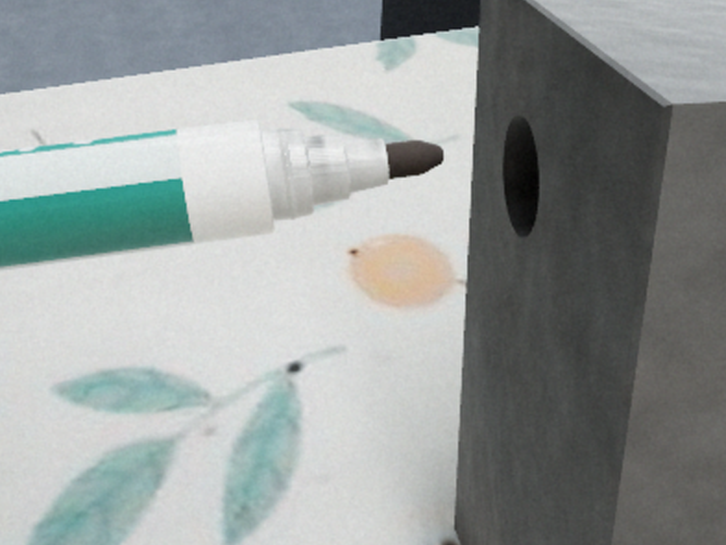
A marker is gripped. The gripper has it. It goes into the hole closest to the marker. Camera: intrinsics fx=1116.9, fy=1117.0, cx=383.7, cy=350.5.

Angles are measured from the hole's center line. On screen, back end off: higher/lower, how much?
Lower, 4.0°
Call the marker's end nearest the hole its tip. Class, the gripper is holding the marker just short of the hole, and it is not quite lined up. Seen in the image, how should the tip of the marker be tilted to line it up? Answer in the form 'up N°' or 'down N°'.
down 4.0°
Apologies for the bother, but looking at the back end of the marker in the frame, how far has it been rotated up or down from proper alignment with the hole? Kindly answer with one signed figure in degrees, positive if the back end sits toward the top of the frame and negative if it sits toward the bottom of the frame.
-4.0°
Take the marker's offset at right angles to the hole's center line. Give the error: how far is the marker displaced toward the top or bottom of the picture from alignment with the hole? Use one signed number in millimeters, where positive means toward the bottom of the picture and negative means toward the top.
-3.9 mm
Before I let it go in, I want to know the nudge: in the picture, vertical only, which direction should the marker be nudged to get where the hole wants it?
Down
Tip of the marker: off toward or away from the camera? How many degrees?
Toward, 2.9°
